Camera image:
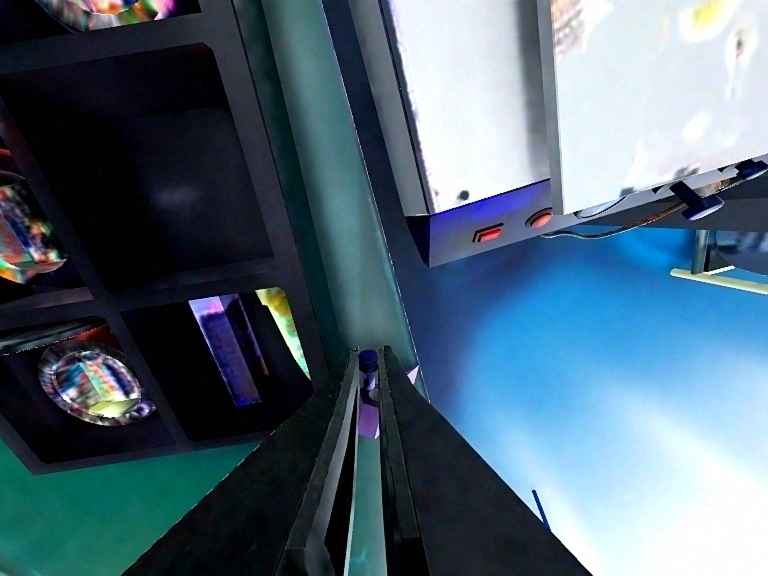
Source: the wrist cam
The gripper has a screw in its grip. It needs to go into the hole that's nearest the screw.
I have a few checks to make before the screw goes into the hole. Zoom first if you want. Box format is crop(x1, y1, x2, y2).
crop(310, 320, 410, 420)
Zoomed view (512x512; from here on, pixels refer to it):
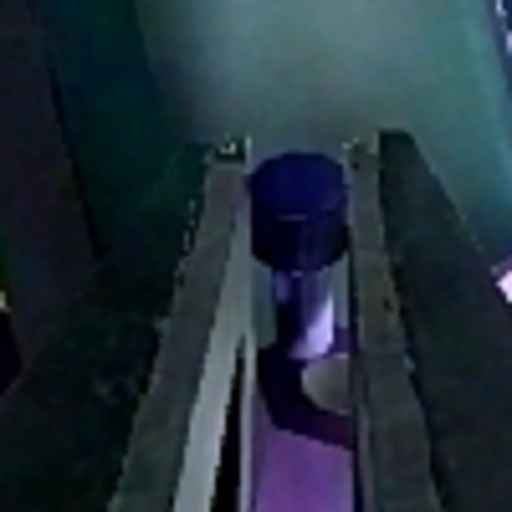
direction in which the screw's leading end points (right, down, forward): [0.00, 0.93, 0.38]
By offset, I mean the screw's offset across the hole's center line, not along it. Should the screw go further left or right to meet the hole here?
right
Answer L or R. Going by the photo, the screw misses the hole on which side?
L
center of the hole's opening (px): (338, 382)
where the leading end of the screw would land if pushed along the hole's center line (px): (299, 362)
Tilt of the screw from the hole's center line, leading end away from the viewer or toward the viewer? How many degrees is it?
away, 6°
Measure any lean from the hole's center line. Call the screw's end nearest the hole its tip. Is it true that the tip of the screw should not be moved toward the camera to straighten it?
No
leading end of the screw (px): (303, 342)
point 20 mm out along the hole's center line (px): (383, 182)
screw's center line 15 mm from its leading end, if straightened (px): (335, 193)
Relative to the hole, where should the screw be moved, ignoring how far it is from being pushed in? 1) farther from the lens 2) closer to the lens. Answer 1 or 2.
2
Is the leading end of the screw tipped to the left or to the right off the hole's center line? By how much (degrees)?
right, 10°
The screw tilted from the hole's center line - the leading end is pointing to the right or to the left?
right
